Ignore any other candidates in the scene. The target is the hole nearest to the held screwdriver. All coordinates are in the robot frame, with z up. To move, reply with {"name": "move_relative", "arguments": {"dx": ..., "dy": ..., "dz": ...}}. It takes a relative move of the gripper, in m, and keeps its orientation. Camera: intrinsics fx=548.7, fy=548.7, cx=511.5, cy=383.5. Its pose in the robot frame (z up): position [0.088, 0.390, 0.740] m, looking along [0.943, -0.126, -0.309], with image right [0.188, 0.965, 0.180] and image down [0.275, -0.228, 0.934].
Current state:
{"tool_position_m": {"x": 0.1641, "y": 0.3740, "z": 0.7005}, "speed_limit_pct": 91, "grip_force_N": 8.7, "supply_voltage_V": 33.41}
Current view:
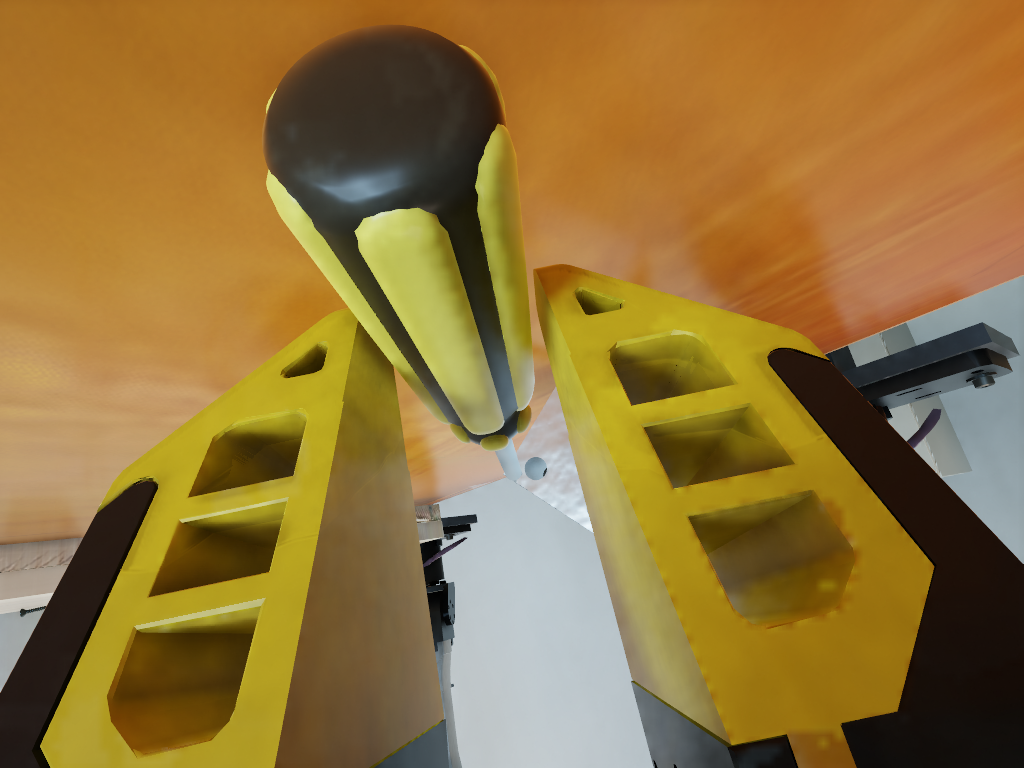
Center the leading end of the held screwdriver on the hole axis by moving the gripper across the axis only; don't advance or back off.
{"name": "move_relative", "arguments": {"dx": -0.0001, "dy": 0.0009, "dz": -0.0070}}
